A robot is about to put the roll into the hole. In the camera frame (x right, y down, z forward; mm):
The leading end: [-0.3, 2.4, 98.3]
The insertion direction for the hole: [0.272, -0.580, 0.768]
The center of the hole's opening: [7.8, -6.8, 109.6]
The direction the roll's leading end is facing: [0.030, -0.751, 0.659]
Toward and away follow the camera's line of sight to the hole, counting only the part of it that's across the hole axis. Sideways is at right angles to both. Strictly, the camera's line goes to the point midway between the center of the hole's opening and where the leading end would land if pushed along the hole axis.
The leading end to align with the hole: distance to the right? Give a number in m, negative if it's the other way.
0.0036
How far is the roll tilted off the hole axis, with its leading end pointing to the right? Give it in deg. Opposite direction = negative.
-17
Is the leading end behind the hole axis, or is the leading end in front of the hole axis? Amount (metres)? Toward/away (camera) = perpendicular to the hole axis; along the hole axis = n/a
0.0017 m behind
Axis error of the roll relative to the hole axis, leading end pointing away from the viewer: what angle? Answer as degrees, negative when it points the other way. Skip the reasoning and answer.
-7
